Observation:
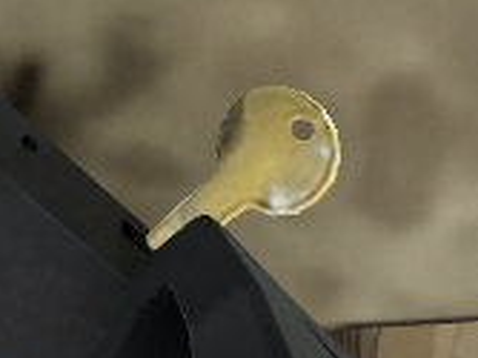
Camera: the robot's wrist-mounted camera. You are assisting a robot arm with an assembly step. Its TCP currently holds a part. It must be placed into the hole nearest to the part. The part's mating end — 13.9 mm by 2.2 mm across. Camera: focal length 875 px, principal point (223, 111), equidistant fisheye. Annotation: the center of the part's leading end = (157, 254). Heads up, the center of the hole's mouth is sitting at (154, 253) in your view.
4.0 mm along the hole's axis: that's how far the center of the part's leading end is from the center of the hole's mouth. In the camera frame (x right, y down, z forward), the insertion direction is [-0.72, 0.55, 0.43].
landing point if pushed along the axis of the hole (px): (140, 265)
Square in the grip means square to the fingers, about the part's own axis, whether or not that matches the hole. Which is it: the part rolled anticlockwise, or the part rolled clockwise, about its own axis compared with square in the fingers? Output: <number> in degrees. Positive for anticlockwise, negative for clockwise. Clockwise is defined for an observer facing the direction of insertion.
-25.8
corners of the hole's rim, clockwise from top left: (123, 218), (188, 274), (185, 287), (118, 231)
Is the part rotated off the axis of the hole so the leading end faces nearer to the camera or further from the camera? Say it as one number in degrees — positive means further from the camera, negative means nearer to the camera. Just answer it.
-9.2
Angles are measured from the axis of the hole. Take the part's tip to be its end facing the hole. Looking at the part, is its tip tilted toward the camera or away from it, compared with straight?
toward
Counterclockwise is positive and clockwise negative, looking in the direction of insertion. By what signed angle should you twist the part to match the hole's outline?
+19.1°
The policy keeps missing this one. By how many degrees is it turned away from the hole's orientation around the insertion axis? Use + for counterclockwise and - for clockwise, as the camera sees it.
-19.1°
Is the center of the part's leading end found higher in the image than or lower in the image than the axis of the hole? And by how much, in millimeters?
0 mm
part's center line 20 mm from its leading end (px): (250, 173)
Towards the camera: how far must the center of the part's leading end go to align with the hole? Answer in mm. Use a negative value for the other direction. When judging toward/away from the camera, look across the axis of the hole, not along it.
-5
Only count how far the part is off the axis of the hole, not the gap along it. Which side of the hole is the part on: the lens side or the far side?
the lens side
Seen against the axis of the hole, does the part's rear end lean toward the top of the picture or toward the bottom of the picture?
up
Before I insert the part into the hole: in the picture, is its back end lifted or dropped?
Lifted
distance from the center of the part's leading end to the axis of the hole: 5 mm
